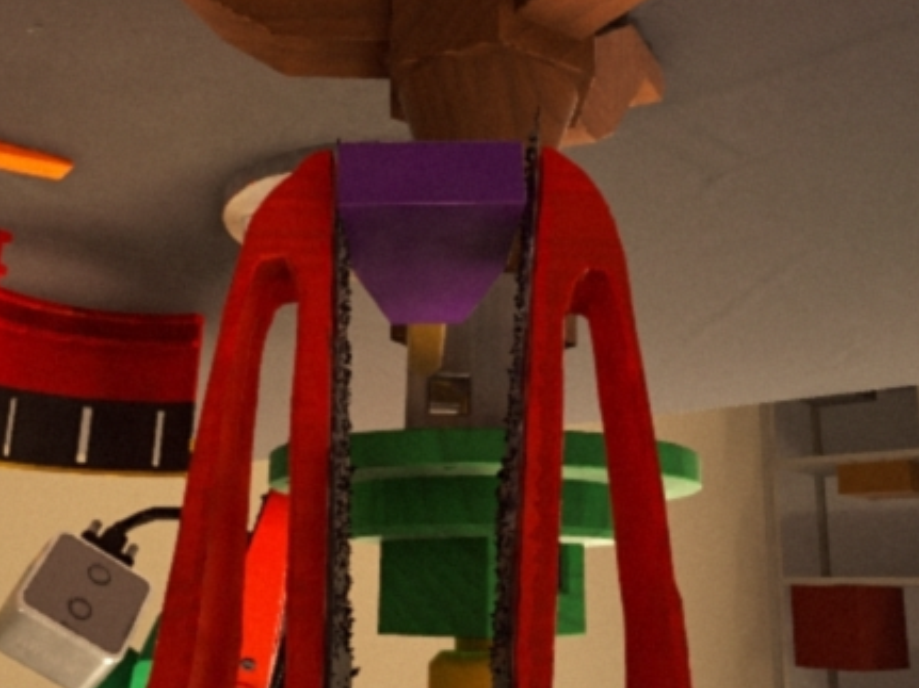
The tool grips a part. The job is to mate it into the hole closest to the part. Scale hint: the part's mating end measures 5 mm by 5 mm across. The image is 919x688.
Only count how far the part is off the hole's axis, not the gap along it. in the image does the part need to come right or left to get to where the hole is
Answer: right
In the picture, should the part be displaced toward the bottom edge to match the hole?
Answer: Yes
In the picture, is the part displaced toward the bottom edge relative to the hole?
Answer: No
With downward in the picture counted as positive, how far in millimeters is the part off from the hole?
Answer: -4.9 mm
